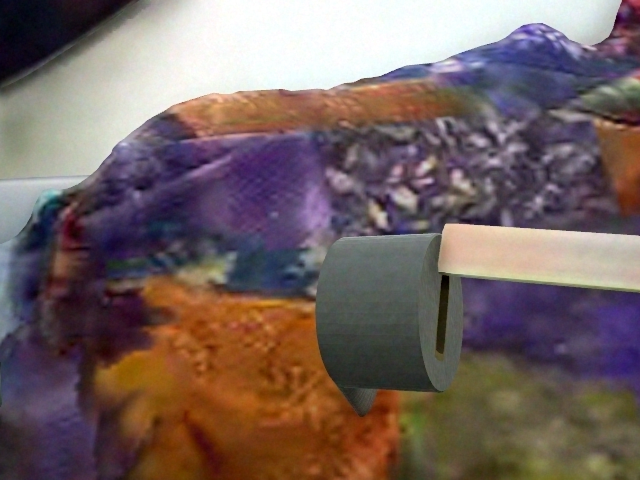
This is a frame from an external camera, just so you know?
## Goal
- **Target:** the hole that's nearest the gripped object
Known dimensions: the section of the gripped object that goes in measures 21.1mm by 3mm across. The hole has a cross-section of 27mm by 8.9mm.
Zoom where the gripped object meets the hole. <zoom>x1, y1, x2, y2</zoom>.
<zoom>250, 90, 640, 480</zoom>
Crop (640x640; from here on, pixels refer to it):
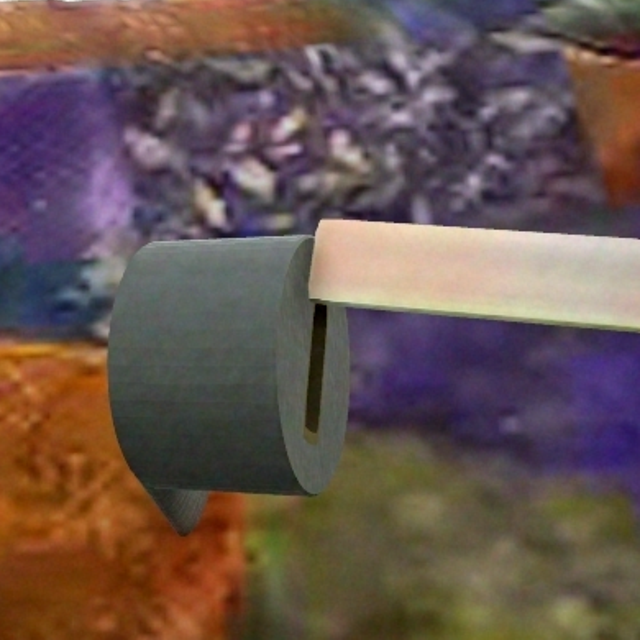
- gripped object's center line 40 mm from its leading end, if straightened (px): (531, 251)
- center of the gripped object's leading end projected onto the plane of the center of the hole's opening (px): (305, 259)
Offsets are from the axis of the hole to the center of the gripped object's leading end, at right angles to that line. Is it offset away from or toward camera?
Toward
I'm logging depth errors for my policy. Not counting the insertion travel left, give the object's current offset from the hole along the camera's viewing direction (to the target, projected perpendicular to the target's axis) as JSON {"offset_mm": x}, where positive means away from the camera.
{"offset_mm": -5.7}
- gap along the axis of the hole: 1.0 mm
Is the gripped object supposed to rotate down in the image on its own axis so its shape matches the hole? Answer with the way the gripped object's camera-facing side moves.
yes
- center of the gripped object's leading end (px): (310, 259)
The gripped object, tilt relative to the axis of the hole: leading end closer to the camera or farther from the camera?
closer
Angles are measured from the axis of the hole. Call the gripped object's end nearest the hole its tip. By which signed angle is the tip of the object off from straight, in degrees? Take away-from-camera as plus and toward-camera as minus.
-9°
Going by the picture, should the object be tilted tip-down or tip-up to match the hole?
tip-down
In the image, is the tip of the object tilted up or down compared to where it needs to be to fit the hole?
up
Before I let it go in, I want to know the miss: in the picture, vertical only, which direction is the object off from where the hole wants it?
Up
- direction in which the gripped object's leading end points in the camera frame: [-0.95, -0.07, 0.30]
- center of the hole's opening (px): (316, 364)
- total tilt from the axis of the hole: 10 degrees
